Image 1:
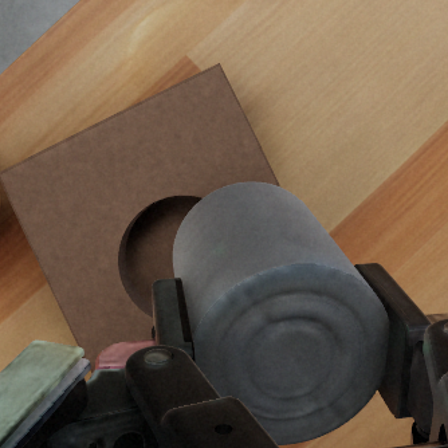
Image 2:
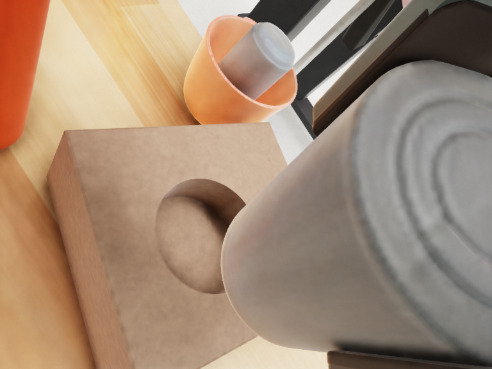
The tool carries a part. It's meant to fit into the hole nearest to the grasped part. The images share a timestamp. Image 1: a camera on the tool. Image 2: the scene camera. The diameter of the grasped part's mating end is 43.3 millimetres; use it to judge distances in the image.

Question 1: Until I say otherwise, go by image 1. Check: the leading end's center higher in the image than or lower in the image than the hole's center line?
Higher
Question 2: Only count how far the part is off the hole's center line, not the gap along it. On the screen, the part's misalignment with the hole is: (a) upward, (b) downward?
(a) upward
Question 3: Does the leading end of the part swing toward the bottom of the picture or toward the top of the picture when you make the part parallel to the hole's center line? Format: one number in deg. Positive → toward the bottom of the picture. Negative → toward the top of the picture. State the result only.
15
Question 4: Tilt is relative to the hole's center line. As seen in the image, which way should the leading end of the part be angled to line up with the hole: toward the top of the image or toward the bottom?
bottom
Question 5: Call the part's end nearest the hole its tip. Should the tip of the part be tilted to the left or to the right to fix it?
The tip should be tilted to the right.
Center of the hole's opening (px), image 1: (183, 261)
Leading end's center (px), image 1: (247, 254)
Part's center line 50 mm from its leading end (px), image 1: (282, 335)
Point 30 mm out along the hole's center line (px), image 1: (178, 272)
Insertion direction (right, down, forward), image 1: [0.13, 0.02, 0.99]
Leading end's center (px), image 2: (294, 264)
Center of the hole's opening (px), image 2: (211, 232)
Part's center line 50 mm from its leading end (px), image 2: (428, 217)
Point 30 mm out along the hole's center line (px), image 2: (258, 205)
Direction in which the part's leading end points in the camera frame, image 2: [-0.32, 0.35, 0.88]
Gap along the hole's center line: 38 mm
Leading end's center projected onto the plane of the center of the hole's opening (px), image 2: (224, 289)
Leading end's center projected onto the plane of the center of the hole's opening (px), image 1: (242, 242)
